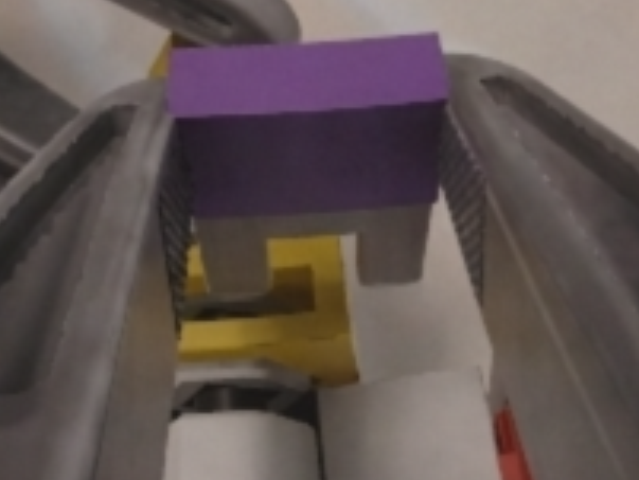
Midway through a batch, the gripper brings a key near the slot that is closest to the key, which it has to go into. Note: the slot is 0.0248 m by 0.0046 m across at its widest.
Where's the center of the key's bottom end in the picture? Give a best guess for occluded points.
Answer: x=314, y=286
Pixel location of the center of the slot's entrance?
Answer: x=209, y=297
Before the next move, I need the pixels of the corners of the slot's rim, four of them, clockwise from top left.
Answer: x=109, y=280, x=312, y=265, x=316, y=310, x=107, y=324
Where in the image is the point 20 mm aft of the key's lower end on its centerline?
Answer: x=311, y=204
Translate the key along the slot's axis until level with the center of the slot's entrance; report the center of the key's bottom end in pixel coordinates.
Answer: x=316, y=295
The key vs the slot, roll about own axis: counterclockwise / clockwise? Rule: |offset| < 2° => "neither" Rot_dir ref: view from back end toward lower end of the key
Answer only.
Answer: neither
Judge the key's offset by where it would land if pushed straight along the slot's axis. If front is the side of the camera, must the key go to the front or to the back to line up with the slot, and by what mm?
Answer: To the back, 3.8 mm.
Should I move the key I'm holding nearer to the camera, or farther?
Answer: I should move it farther.
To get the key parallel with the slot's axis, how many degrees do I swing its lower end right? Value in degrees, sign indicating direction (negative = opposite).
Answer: 4.5
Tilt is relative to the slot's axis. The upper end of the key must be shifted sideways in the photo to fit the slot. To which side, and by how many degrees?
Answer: Left, 4.5°
